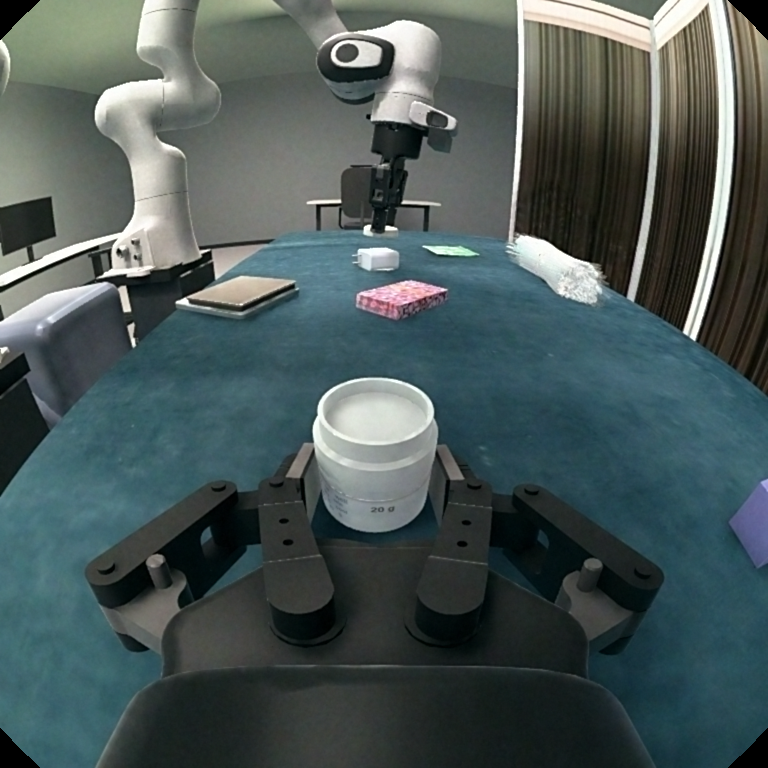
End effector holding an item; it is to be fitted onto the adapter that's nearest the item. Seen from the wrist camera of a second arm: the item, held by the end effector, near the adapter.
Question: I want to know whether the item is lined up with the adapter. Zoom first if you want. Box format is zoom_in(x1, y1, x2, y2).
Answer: zoom_in(340, 180, 440, 280)
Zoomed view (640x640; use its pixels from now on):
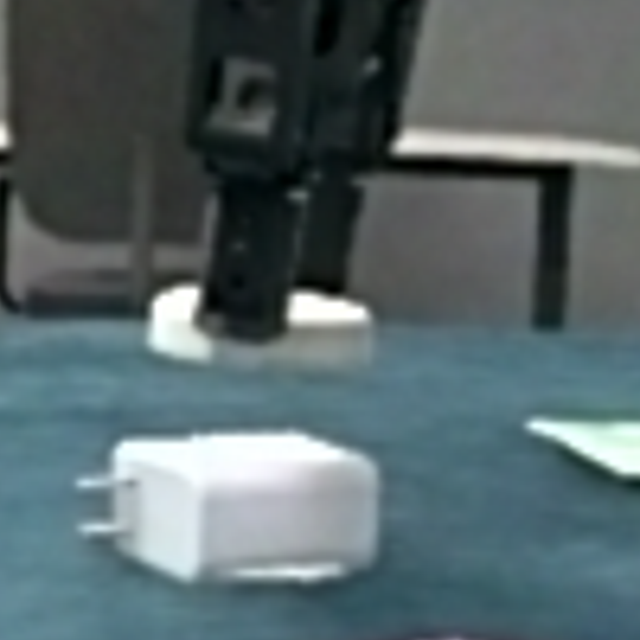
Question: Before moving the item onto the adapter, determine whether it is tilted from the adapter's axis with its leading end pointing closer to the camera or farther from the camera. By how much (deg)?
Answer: Farther, 2 degrees
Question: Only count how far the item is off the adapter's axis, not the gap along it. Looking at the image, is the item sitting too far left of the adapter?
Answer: No
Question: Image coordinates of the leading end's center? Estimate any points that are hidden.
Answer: (260, 352)
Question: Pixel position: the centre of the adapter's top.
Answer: (244, 450)
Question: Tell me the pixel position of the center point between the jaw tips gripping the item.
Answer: (272, 312)
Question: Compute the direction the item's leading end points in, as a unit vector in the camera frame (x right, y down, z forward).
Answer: [-0.08, 0.84, 0.54]
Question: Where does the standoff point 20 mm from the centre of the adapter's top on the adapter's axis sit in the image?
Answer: (245, 374)
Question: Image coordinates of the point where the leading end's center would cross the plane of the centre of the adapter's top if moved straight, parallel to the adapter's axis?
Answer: (258, 453)
